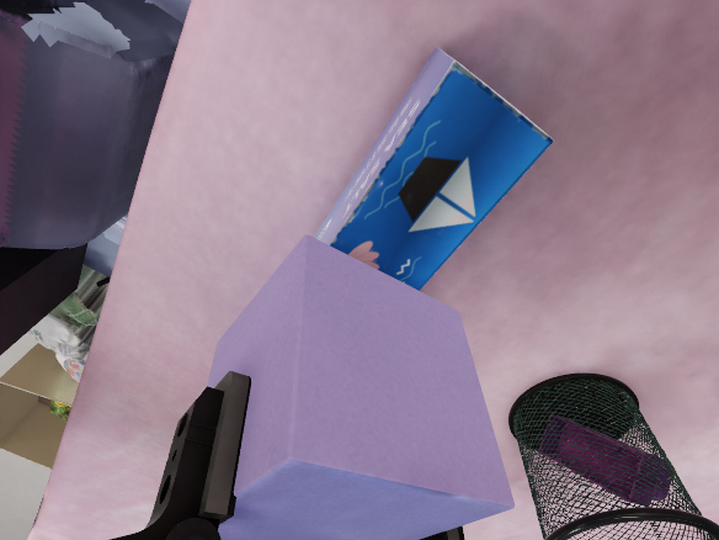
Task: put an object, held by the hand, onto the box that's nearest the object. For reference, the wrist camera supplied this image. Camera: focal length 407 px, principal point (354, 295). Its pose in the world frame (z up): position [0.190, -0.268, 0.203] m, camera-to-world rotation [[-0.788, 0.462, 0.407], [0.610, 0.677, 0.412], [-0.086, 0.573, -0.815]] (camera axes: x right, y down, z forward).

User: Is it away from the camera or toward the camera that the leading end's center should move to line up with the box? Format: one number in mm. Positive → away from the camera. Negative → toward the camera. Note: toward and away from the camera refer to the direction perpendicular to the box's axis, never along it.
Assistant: +10

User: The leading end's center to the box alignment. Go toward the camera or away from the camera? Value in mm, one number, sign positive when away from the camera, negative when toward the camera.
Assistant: +10

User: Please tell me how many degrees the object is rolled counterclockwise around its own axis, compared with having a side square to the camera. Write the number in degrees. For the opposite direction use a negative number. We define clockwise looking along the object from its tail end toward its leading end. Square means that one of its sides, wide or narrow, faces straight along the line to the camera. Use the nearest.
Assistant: -35

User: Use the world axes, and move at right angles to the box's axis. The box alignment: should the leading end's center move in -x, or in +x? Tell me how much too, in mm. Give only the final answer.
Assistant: +x, 7 mm

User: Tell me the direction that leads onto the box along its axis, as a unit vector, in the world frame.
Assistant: [0.00, 0.00, -1.00]

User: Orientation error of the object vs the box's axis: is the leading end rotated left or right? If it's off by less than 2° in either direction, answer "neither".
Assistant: left

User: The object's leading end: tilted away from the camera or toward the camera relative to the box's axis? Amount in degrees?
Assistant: toward, 11°

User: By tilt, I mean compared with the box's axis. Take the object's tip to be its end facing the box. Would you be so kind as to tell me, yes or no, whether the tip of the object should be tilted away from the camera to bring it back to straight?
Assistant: Yes

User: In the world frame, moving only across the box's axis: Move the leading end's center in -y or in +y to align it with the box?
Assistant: +y

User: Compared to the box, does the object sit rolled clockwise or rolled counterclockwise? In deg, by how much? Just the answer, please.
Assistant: clockwise, 5°

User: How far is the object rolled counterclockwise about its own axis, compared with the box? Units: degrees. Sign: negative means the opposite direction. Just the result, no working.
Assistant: -5

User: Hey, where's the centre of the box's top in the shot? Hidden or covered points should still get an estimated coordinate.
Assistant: (342, 310)

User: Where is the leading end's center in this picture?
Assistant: (336, 326)

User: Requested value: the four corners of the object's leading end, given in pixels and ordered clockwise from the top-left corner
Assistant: (308, 228), (461, 311), (353, 389), (216, 341)

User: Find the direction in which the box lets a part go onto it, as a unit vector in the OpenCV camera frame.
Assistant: [0.09, -0.57, 0.82]

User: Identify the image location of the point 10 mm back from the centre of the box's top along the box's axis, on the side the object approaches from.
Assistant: (340, 324)

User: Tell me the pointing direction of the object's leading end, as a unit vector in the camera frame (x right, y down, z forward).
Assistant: [-0.03, -0.73, 0.68]

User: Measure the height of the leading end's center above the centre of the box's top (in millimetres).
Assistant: 24 mm

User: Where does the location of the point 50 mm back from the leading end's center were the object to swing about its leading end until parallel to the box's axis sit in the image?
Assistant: (315, 433)
